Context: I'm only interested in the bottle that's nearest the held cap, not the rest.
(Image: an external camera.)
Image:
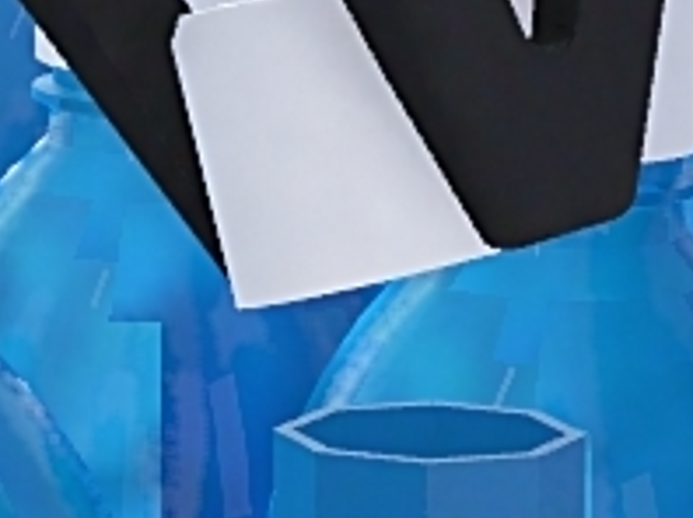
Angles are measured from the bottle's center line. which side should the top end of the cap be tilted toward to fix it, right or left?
right
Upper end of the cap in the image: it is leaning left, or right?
left
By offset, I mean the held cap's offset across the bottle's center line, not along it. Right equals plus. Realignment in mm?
1.1 mm
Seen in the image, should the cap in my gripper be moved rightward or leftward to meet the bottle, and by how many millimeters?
Rightward, 1.1 mm
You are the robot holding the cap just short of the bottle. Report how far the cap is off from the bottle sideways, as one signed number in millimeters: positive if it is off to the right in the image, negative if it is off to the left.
-1.1 mm
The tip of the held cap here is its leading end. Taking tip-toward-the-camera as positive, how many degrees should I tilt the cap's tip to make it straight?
-7 degrees
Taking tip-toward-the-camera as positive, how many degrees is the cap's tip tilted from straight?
7 degrees
